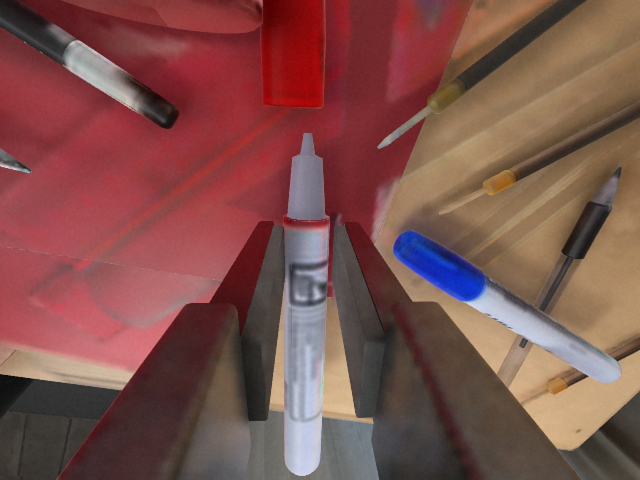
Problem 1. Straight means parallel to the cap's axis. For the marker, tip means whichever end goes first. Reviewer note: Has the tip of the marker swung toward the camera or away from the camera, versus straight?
The tip has swung 9° away from the camera.
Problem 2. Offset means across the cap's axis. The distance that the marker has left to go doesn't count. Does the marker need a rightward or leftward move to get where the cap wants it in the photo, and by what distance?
Leftward, 4 mm
